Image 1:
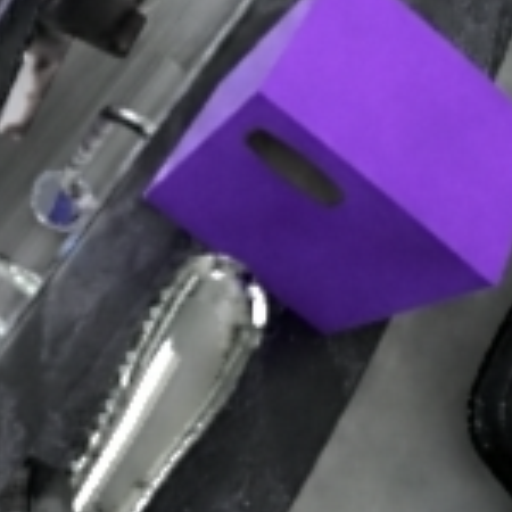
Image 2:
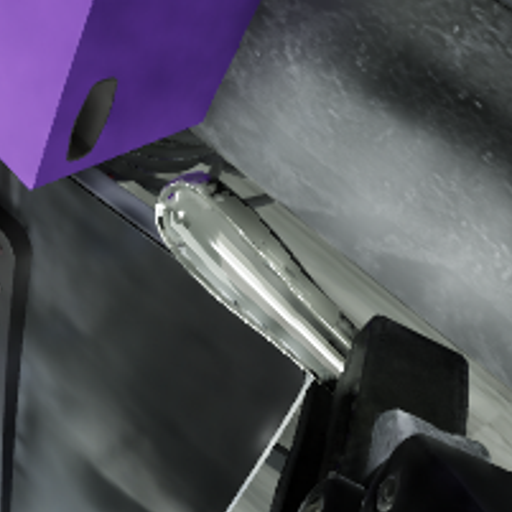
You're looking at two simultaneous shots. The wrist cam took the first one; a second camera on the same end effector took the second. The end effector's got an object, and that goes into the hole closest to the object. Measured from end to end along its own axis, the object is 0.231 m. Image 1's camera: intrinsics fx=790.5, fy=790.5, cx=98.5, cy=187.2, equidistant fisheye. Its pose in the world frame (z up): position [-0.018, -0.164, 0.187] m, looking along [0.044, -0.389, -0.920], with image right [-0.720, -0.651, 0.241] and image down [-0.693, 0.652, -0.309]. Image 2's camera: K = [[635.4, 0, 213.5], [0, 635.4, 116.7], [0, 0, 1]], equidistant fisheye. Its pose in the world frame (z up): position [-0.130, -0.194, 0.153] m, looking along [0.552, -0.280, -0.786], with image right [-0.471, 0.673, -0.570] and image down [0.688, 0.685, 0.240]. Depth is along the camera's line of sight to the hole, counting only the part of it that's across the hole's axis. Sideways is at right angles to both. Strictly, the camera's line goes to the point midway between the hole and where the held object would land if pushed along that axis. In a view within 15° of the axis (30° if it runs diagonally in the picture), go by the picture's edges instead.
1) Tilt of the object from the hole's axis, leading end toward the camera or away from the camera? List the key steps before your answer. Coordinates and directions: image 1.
If it were straight, the object would be seen about 66° from end-on
It's seen about 60° from end-on
Its tail end leans 66 - 60 = 6° toward the camera, so its leading end points away from the camera
Final answer: away
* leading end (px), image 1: [237, 268]
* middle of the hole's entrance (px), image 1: [294, 168]
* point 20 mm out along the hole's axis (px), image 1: [248, 246]
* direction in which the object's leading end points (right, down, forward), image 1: [0.52, -0.70, 0.48]
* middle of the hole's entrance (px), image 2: [91, 120]
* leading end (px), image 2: [168, 189]
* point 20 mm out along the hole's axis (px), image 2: [151, 174]
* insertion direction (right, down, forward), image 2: [-0.73, -0.58, 0.36]
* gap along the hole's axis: 25.3 mm
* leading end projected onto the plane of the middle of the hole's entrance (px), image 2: [90, 120]
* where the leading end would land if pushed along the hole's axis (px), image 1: [296, 168]
